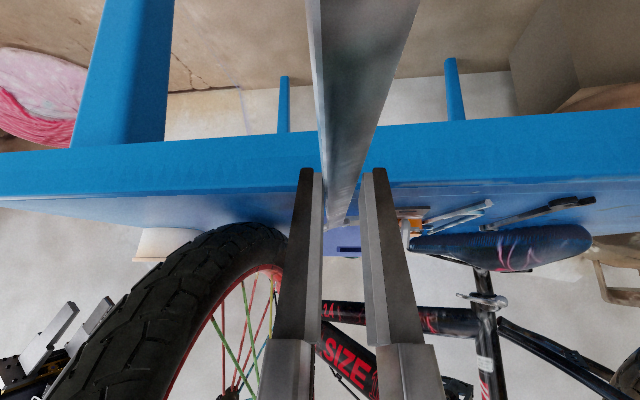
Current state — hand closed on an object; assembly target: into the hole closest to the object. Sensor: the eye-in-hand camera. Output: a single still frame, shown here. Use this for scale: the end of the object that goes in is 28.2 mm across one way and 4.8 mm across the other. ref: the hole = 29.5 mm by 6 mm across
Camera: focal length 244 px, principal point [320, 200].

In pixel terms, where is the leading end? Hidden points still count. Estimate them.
[334, 227]
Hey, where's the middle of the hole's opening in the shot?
[350, 249]
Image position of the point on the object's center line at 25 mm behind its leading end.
[334, 223]
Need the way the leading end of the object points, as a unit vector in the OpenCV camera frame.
[0.04, 0.22, 0.98]
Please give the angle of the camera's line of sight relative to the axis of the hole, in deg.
3.8 degrees
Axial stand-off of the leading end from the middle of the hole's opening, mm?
Unclear from nearly end-on: about 31 to 59 mm. A side view would settle it.
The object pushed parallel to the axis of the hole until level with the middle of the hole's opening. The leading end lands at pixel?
[339, 232]
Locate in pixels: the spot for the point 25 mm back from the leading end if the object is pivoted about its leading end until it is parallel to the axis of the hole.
[330, 223]
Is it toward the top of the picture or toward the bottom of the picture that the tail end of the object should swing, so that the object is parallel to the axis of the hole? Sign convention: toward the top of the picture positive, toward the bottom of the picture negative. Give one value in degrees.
+1.1
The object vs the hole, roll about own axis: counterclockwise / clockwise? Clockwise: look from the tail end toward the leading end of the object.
Counterclockwise
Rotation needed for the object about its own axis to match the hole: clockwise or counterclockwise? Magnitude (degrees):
Clockwise, 15.6 degrees
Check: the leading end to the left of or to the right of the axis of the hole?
Left
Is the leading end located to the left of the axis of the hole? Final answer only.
Yes
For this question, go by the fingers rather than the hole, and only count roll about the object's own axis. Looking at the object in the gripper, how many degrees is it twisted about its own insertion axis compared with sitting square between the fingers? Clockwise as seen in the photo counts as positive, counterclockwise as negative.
-16.2°
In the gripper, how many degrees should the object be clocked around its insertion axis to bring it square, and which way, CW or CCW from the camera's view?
16.2° CW
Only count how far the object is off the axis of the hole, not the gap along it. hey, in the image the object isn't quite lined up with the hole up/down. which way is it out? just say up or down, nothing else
up
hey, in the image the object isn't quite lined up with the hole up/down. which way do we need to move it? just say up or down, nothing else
down
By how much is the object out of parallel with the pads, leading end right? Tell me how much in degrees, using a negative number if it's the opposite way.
-0.3
